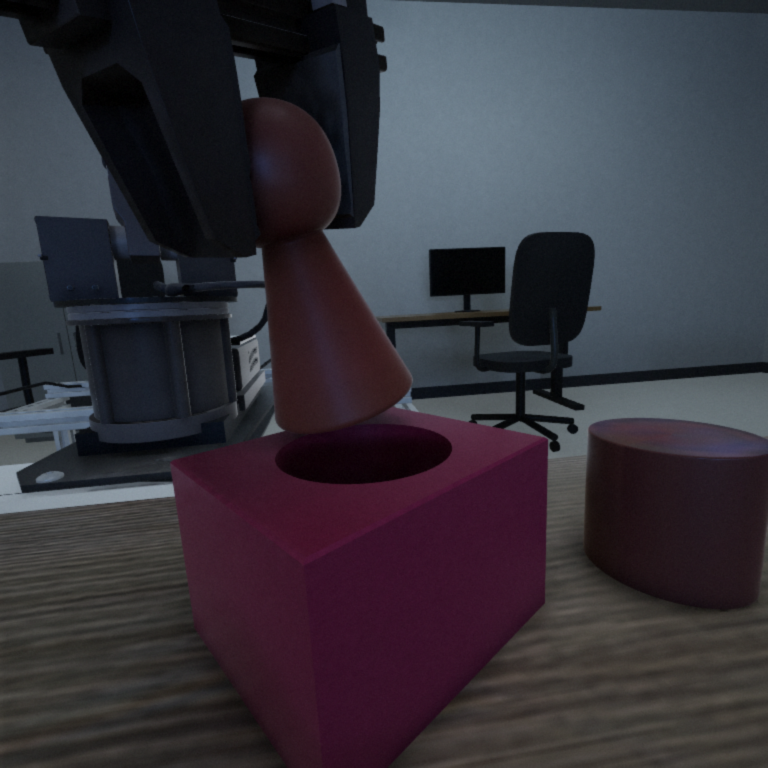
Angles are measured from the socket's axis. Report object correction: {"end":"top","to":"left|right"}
{"end":"top","to":"right"}
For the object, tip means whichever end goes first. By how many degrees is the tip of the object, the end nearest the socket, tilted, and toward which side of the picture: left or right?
13° to the right
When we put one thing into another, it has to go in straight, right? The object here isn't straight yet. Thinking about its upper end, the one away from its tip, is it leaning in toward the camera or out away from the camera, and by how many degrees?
In toward the camera, 10 degrees.
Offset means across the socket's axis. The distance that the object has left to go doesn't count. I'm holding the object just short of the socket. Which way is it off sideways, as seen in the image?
Left.
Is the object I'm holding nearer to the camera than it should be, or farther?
It's farther than it should be.
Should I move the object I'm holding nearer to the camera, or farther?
I should move it nearer.
